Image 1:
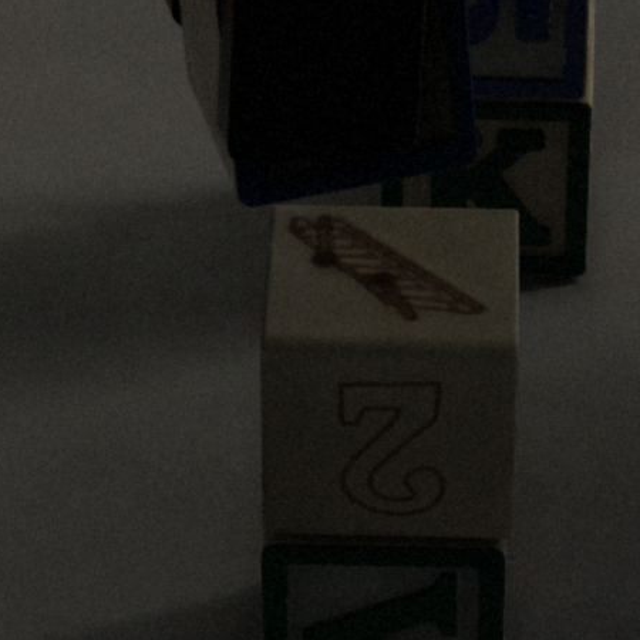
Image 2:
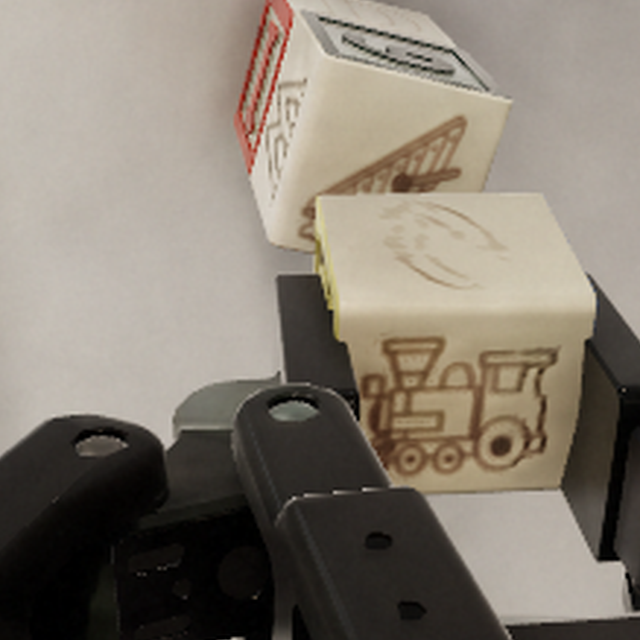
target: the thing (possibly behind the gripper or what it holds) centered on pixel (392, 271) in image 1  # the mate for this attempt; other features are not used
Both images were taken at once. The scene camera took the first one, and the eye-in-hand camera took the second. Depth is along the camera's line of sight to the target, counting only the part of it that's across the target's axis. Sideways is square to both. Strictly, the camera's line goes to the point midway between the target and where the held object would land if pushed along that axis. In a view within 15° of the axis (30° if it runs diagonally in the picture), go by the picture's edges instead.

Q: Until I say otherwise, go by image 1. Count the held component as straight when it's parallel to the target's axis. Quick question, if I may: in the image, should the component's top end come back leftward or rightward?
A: It should come back 5° rightward.
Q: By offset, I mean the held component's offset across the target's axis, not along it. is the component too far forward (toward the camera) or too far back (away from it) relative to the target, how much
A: too far forward, 2 mm
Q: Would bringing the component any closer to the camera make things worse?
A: Yes
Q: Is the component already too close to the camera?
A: Yes
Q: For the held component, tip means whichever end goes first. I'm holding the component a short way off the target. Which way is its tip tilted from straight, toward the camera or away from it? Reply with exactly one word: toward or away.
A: toward
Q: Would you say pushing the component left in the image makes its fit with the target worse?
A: Yes
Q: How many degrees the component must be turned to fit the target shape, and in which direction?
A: 15° clockwise
